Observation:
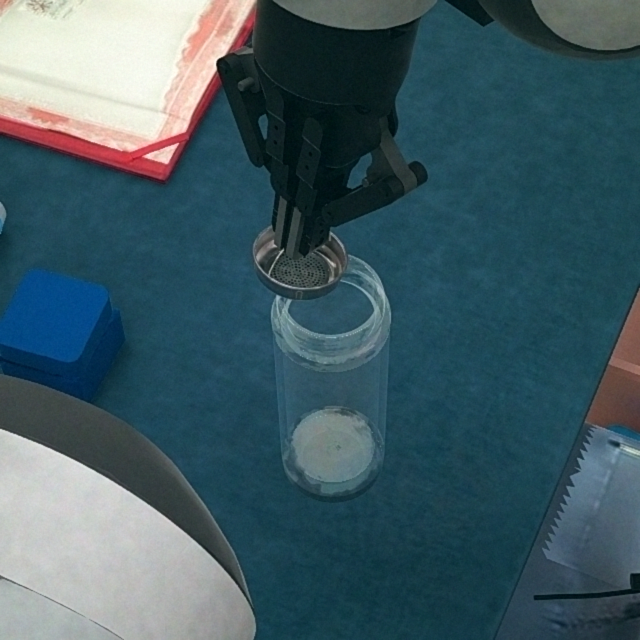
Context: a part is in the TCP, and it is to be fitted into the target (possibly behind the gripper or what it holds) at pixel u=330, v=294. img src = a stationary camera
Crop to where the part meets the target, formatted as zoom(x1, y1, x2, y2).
zoom(130, 150, 400, 420)
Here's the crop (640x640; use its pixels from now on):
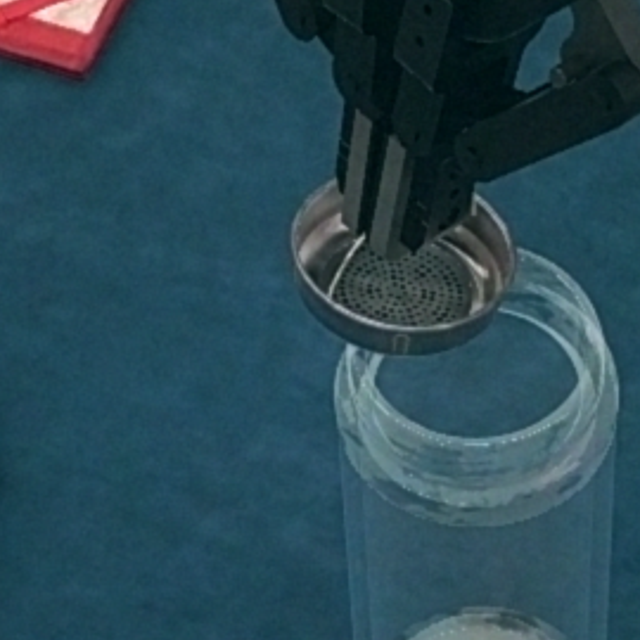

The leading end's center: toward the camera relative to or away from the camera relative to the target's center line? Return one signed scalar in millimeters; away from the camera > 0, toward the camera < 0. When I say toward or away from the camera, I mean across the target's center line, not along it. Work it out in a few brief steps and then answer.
Leading end at (396, 291), target at (475, 342)
Gap along the axis ≈ 15.7 mm
Pushed straight in, it lands at (397, 330)
Its miss has a component of 13.4 px away from the camera
Scale that way ≈ 3.54 px/mm
Offset = 13.4 / 3.54 = 3.8 mm
=> 3.8

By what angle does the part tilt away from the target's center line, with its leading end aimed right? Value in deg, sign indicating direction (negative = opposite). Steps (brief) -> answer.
Leading end at (396, 291)
10 mm back along its center line: (401, 261)
If it were straight, that would be at (395, 266)
The difference has a component of 6.4 px right
At about 4.4 px/mm, that's 6.4 / 4.4 = 1.5 mm
Its top leans asin(1.5 / 10) = 9° that way, so its leading end points left
=> -9

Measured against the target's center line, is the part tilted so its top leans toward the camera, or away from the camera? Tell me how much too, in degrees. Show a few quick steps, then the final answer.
Leading end at (396, 291)
10 mm back along its center line: (401, 261)
If it were straight, that would be at (395, 266)
The difference has a component of 5.1 px away from the camera
At about 3.58 px/mm, that's 5.1 / 3.58 = 1.4 mm
Its top leans asin(1.4 / 10) = 8° that way, so its leading end points toward the camera
=> Away, 8°

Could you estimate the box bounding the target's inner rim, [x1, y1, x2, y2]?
[364, 251, 588, 436]

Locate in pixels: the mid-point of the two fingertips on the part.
(399, 205)

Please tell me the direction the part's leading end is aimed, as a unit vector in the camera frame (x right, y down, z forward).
[-0.13, 0.66, 0.74]

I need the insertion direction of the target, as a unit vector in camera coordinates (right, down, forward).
[0.01, 0.55, 0.84]

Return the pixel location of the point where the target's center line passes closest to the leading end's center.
(475, 303)

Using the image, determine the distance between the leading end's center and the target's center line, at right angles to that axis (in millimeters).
18.5 mm
